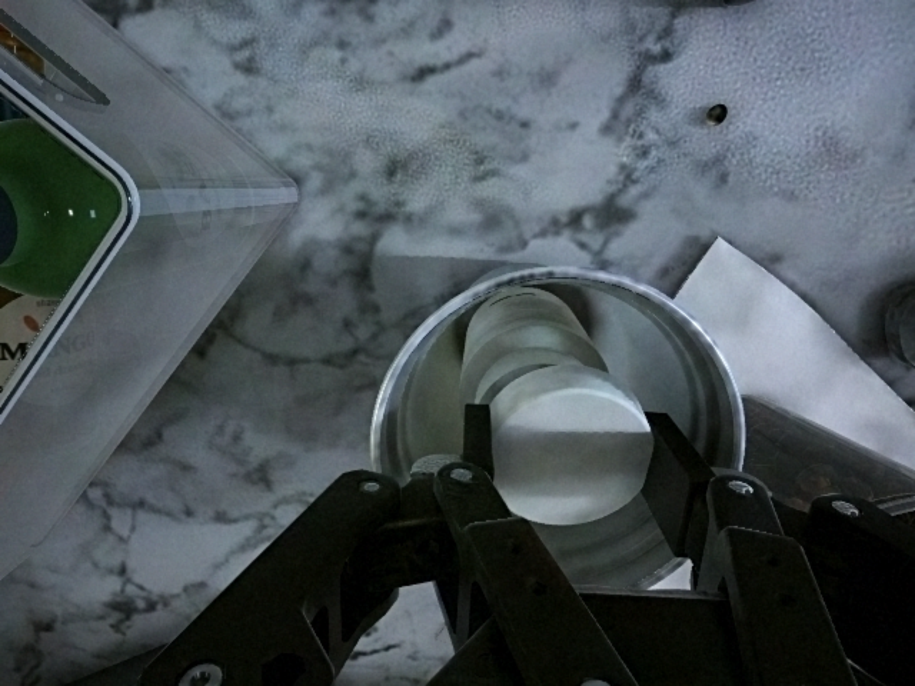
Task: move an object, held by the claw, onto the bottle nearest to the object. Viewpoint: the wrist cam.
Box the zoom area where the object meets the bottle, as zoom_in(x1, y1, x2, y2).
zoom_in(400, 260, 690, 550)
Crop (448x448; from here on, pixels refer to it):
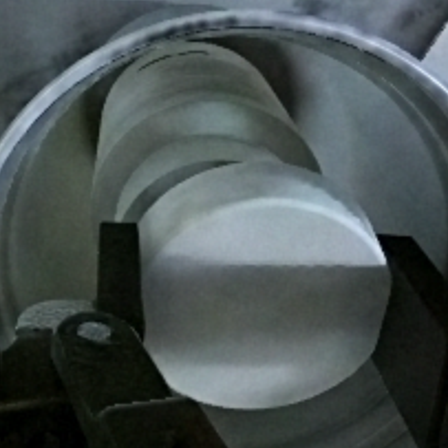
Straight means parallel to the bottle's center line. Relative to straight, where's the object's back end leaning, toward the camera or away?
It's leaning away from the camera.
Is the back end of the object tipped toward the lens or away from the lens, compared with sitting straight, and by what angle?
Away from the lens, 12°
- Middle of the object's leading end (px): [248, 268]
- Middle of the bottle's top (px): [217, 259]
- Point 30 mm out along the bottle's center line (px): [233, 336]
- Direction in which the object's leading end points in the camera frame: [0.01, -0.46, 0.89]
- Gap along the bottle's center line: 6.0 mm
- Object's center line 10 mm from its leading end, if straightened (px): [255, 292]
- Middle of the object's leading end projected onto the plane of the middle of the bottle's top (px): [244, 255]
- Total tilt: 12°
